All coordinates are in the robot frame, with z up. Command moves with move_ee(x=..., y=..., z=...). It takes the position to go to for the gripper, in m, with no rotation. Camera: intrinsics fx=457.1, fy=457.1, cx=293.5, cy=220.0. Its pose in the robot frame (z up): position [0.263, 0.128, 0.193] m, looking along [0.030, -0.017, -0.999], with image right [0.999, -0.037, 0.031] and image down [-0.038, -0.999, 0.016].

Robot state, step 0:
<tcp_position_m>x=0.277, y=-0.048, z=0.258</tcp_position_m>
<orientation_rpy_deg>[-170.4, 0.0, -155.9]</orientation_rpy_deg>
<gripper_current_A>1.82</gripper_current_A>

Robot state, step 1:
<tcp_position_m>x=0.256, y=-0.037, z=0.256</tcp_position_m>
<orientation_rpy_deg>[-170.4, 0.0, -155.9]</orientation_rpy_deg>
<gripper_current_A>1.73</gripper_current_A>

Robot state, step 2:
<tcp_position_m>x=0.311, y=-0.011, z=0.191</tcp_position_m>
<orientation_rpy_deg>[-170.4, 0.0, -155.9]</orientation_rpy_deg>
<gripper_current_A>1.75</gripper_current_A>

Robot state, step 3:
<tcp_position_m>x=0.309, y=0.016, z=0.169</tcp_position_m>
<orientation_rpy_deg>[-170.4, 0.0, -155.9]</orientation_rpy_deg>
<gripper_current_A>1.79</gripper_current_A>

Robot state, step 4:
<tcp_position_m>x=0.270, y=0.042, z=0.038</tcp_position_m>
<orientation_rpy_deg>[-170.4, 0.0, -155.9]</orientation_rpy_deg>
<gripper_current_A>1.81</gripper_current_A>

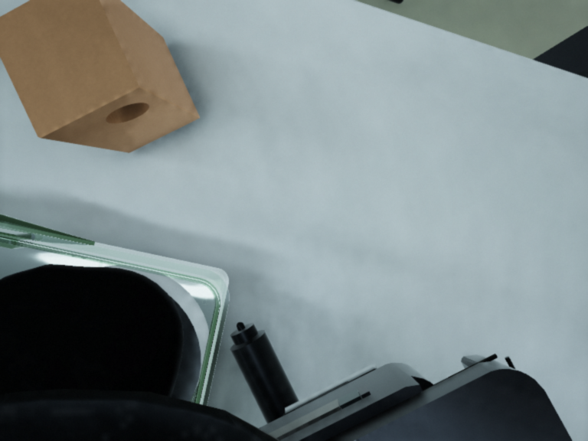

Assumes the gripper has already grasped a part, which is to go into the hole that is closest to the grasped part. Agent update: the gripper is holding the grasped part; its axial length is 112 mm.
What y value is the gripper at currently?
0.042
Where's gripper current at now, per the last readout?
1.81 A
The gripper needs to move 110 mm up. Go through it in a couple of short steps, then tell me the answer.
Now at x=0.270, y=0.042, z=0.038
Move by x=0.000, y=0.000, z=0.110
x: 0.270 + 0.000 = 0.270
y: 0.042 + 0.000 = 0.042
z: 0.038 + 0.110 = 0.148
=> move_ee(x=0.270, y=0.042, z=0.148)
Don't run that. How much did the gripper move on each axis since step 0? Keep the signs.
x=-0.007, y=0.090, z=-0.220
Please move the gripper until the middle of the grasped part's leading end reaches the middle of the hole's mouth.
move_ee(x=0.238, y=0.111, z=0.044)
